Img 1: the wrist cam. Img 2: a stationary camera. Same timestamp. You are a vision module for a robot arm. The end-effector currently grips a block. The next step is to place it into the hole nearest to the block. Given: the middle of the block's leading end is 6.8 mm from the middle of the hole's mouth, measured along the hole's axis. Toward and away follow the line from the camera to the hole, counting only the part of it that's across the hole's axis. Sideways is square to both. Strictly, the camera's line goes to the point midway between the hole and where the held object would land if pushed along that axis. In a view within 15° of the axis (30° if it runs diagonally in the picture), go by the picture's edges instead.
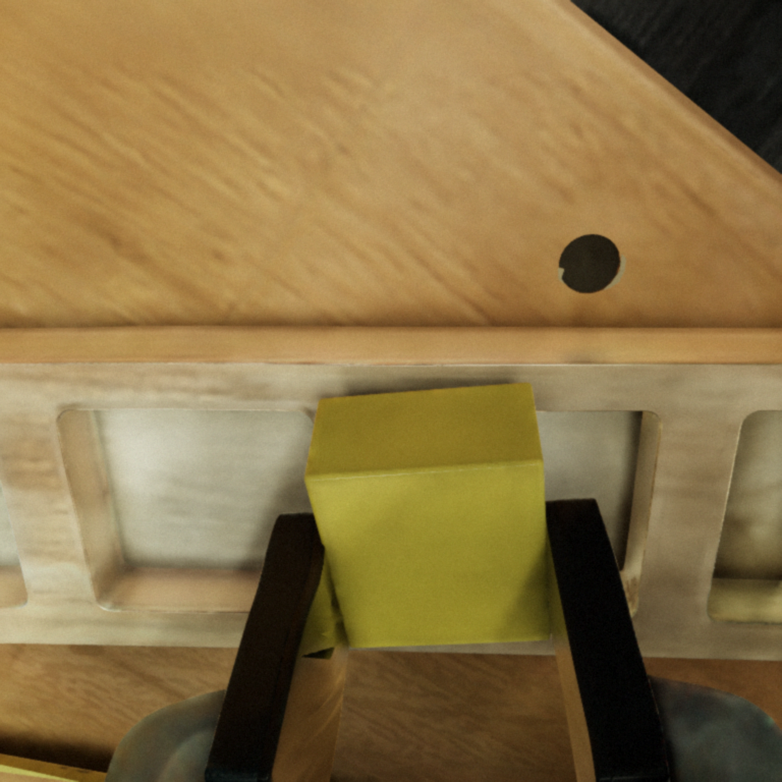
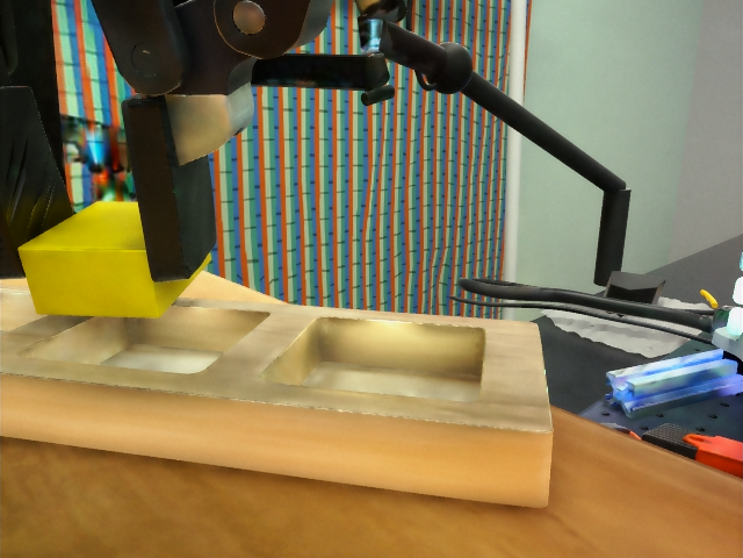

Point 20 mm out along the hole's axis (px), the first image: (531, 606)
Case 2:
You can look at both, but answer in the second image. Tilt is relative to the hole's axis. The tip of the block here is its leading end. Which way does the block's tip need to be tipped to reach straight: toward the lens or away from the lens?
Toward the lens, by 9°.
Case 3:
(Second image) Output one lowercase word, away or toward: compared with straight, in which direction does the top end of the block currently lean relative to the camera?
toward
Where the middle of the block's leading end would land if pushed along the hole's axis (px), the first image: (436, 456)
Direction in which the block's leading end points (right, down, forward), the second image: [0.02, 0.91, 0.41]
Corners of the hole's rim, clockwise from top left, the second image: (10, 355), (126, 302), (273, 313), (198, 374)
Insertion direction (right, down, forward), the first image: [0.06, -0.42, 0.91]
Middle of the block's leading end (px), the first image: (436, 480)
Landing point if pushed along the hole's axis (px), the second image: (134, 313)
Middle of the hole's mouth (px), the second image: (156, 332)
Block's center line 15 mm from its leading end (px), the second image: (119, 225)
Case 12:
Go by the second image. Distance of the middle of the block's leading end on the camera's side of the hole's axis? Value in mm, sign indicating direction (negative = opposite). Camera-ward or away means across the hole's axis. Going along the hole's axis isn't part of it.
-16.4
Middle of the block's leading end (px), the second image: (131, 285)
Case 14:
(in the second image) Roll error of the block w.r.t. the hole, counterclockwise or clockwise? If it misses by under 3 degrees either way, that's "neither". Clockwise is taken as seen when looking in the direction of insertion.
Counterclockwise
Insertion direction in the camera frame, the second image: [-0.01, 0.97, 0.24]
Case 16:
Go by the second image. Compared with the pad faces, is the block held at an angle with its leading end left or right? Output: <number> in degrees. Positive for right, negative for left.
-1
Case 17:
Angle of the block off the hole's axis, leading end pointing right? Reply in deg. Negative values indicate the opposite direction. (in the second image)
6
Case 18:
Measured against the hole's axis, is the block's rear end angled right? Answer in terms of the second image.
No
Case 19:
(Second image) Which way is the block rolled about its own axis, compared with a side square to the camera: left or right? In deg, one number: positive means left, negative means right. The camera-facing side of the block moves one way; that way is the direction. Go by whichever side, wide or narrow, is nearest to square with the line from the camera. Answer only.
30
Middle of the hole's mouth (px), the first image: (518, 521)
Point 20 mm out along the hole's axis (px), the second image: (149, 241)
